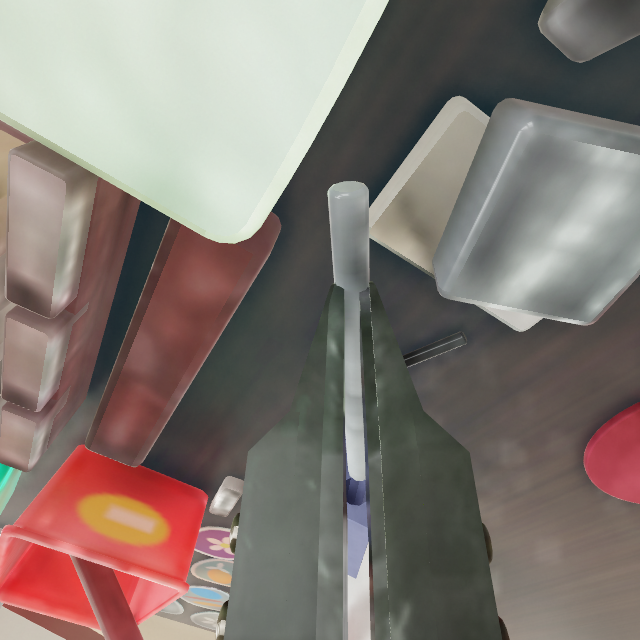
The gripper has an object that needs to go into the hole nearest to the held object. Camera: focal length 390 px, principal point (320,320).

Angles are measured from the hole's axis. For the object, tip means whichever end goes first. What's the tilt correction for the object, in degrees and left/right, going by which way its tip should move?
8° left
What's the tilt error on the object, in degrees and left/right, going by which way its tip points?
8° right
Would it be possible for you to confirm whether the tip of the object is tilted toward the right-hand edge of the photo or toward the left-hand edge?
It is tilted toward the right-hand edge.
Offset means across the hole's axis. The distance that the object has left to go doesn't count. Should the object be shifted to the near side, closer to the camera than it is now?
No
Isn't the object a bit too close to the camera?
Yes
